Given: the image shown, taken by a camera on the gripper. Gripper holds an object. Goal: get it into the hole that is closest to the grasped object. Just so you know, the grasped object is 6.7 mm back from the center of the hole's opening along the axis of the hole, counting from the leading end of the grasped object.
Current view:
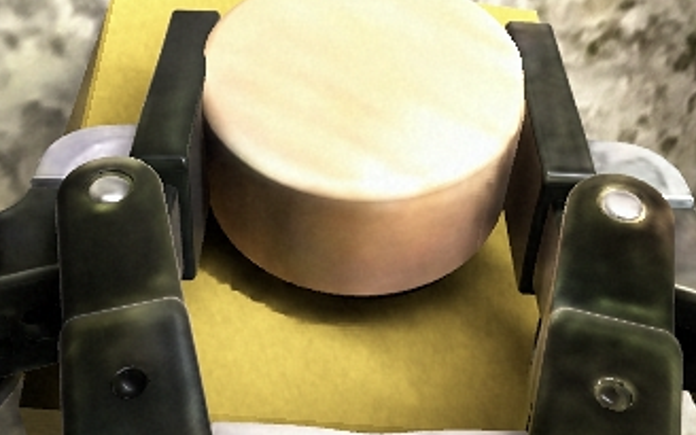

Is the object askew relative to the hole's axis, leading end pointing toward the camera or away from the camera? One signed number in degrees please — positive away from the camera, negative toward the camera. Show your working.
Leading end at [355, 171]
20 mm back along its center line: [361, 79]
If it were straight, that would be at [382, 97]
The difference has a component of 12.8 px away from the camera
At about 5.57 px/mm, that's 12.8 / 5.57 = 2.3 mm
Its tail end leans asin(2.3 / 20) = 7° that way, so its leading end points toward the camera
Answer: -7

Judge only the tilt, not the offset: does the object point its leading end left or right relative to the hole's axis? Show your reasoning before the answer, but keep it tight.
Leading end at [355, 171]
20 mm back along its center line: [361, 79]
If it were straight, that would be at [382, 97]
The difference has a component of 25.9 px left
At about 7.09 px/mm, that's 25.9 / 7.09 = 3.7 mm
Its tail end leans asin(3.7 / 20) = 11° that way, so its leading end points right
Answer: Right

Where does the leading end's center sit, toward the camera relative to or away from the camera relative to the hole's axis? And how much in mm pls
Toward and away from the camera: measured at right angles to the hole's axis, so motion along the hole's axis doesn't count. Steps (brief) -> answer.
Leading end at [355, 171], hole at [352, 162]
Gap along the axis ≈ 6.7 mm
Pushed straight in, it lands at [348, 192]
Its miss has a component of 29.9 px toward the camera
Scale that way ≈ 5.13 px/mm
Offset = 29.9 / 5.13 = 5.8 mm
Answer: 5.8 mm toward

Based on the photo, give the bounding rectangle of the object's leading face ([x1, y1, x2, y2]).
[206, 70, 504, 298]

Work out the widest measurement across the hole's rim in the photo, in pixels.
293

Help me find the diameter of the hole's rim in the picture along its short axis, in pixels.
244

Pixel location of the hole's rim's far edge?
[389, 57]

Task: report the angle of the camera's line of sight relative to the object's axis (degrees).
41

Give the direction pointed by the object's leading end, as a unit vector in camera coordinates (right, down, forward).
[-0.03, 0.72, 0.69]

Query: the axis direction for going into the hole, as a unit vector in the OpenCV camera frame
[-0.17, 0.59, 0.79]
